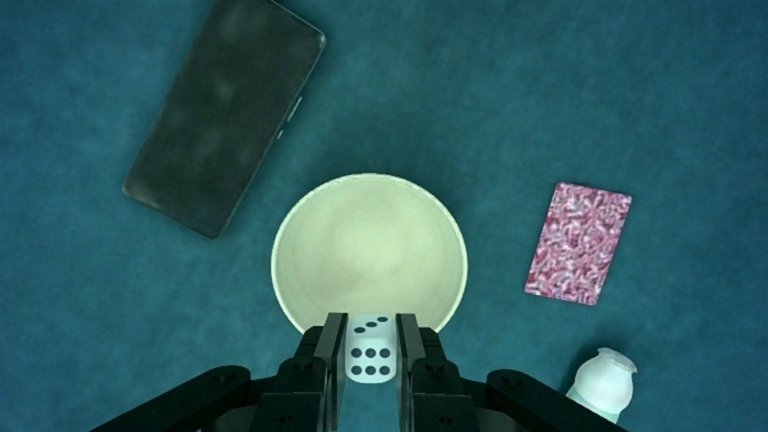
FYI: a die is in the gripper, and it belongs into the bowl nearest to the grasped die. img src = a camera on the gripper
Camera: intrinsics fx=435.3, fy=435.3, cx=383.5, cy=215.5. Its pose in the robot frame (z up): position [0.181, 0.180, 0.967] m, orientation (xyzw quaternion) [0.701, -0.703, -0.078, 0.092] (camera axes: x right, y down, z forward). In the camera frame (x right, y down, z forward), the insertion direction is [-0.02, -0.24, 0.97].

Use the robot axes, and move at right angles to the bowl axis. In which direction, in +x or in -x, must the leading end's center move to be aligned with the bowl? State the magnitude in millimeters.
-x, 12 mm
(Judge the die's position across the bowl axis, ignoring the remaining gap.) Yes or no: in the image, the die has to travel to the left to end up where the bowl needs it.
Yes
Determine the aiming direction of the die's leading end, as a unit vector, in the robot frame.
[0.02, 0.01, -1.00]
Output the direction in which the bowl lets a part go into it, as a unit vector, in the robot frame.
[0.00, 0.00, -1.00]
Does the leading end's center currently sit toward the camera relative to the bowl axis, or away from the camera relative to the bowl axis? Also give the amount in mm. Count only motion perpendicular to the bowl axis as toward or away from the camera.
toward, 12 mm
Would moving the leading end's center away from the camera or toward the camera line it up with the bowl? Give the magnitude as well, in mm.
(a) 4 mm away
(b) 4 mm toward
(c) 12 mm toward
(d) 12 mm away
d
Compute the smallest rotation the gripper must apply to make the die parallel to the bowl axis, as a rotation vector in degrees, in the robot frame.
[-1, 1, 0]
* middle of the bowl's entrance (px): (369, 271)
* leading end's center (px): (371, 333)
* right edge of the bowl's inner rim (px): (463, 273)
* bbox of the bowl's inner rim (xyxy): [275, 178, 463, 355]
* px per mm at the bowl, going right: 1.7
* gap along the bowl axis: 95 mm
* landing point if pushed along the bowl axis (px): (372, 251)
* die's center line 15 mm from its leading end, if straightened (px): (370, 356)
